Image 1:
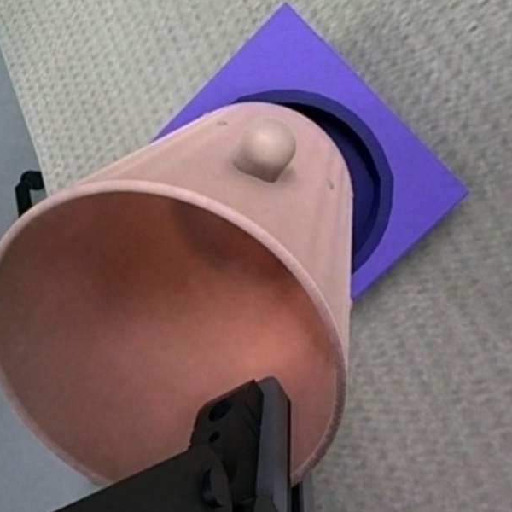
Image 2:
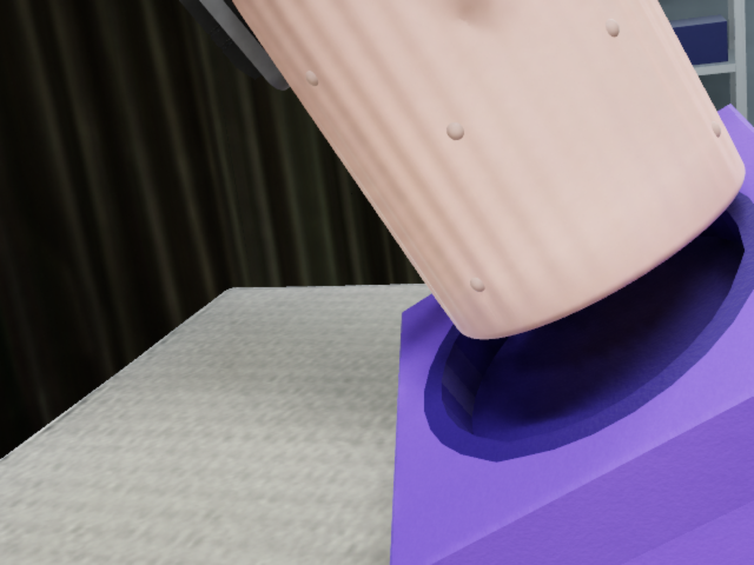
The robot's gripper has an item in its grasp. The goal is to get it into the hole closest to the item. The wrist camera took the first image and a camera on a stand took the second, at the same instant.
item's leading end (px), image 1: [259, 192]
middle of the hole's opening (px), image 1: [286, 196]
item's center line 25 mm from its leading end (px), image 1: [243, 218]
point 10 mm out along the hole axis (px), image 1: [287, 202]
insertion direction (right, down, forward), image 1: [-0.01, -0.15, 0.99]
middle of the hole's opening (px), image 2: [579, 309]
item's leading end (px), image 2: [596, 250]
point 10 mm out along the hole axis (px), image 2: [556, 279]
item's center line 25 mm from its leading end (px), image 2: [541, 160]
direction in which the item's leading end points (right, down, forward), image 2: [0.54, 0.82, 0.16]
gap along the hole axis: 8 mm
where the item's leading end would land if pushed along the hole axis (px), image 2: [614, 276]
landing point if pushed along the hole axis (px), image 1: [260, 187]

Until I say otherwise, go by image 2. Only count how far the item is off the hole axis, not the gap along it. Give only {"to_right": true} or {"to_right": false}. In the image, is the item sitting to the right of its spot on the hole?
{"to_right": true}

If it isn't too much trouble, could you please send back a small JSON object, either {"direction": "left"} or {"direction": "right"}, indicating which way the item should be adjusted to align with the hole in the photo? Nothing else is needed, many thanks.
{"direction": "left"}

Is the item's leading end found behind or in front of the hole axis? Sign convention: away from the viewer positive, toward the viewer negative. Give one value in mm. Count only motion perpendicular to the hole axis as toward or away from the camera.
4

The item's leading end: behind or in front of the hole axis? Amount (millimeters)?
behind, 4 mm

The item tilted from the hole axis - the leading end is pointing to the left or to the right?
left

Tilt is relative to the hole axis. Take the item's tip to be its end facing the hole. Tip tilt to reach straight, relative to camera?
12° away from the camera.

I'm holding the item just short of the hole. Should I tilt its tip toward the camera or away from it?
Away from the camera.
